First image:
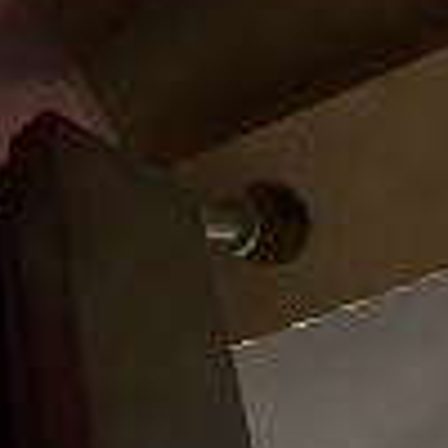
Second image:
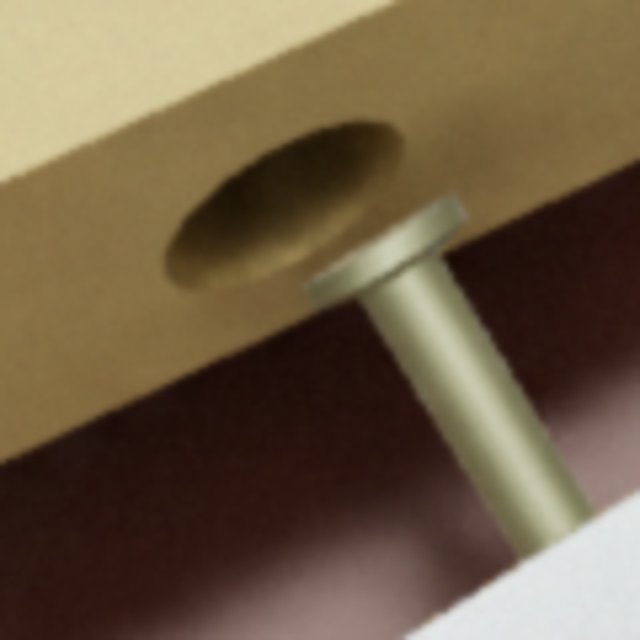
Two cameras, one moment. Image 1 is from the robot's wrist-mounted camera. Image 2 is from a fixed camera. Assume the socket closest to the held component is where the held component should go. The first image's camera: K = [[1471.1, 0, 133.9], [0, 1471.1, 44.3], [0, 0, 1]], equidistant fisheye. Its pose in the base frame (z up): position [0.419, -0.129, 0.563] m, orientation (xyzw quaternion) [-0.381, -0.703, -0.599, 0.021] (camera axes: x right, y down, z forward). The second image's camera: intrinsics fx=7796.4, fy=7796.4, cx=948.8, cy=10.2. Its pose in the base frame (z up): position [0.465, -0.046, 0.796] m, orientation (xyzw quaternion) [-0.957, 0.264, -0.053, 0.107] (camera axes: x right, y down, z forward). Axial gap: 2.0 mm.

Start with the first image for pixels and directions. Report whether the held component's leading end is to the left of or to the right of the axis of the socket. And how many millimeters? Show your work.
Leading end at (235, 226), socket at (267, 223)
Gap along the axis ≈ 2.0 mm
Pushed straight in, it lands at (242, 220)
Its miss has a component of 25.6 px to the left
Scale that way ≈ 9.29 px/mm
Offset = 25.6 / 9.29 = 2.8 mm
Answer: left, 2.8 mm
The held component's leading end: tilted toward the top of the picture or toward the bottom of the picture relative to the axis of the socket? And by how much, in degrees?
down, 18°
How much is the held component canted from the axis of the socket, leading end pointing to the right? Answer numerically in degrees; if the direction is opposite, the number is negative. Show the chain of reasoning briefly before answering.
Leading end at (235, 226)
10 mm back along its center line: (176, 219)
If it were straight, that would be at (200, 256)
The difference has a component of 28.2 px to the left
At about 9.8 px/mm, that's 28.2 / 9.8 = 2.9 mm
Its rear end leans asin(2.9 / 10) = 17° that way, so its leading end points to the right
Answer: 17
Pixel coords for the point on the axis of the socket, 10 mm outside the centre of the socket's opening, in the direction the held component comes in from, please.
(234, 253)
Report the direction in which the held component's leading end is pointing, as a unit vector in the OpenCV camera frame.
[0.63, 0.16, 0.76]
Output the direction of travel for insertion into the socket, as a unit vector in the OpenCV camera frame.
[0.40, -0.18, 0.90]
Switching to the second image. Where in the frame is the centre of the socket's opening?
(284, 206)
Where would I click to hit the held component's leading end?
(377, 241)
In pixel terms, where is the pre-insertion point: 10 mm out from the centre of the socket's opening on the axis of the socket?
(433, 446)
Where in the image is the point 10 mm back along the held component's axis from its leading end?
(534, 496)
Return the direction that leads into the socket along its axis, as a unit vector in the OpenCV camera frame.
[-0.52, -0.77, 0.37]
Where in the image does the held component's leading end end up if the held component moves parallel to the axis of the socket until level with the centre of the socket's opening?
(347, 193)
